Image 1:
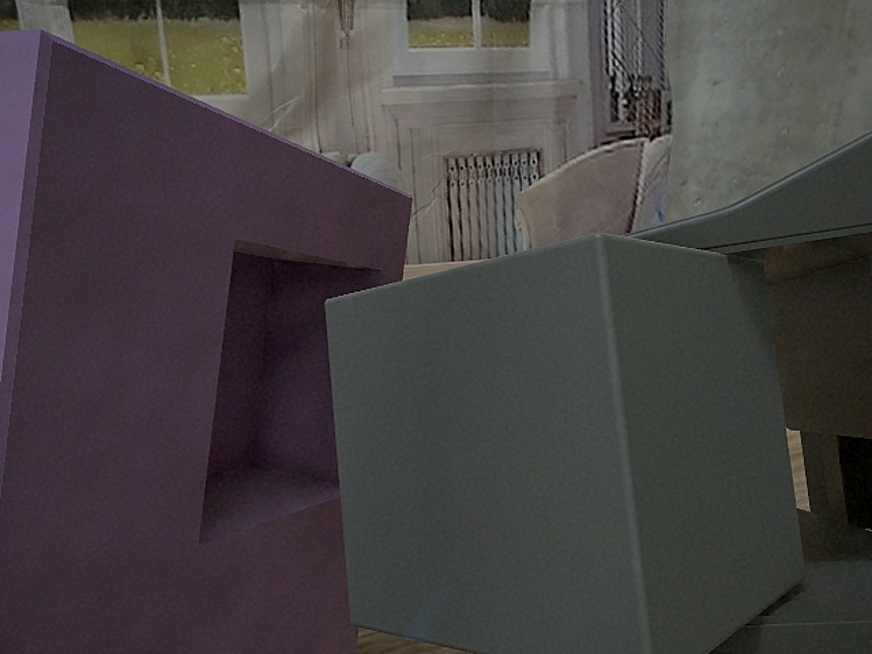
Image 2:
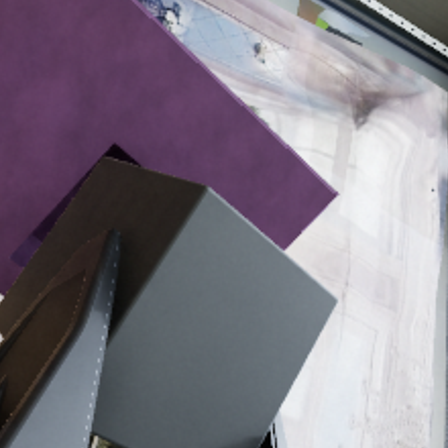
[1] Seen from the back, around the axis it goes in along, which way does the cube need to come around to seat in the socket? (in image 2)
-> Clockwise
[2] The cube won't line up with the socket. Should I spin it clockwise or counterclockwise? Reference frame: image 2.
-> Spin it 2° clockwise.
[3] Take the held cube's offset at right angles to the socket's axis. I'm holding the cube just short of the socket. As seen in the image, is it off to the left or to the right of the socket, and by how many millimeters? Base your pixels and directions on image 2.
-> To the left, 2.1 mm
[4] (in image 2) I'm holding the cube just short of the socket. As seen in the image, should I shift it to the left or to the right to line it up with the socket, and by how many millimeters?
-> To the right, 2.1 mm
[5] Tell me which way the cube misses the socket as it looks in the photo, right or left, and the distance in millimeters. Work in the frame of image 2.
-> Left, 2.1 millimeters
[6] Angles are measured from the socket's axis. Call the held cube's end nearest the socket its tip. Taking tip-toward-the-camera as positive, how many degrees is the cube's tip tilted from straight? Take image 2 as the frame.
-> -4 degrees
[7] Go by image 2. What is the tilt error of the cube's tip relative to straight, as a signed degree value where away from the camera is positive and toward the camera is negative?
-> +4°
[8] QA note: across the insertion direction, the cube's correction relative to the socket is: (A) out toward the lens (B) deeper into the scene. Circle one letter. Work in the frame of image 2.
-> B
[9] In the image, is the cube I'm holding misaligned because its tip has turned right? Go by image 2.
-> No
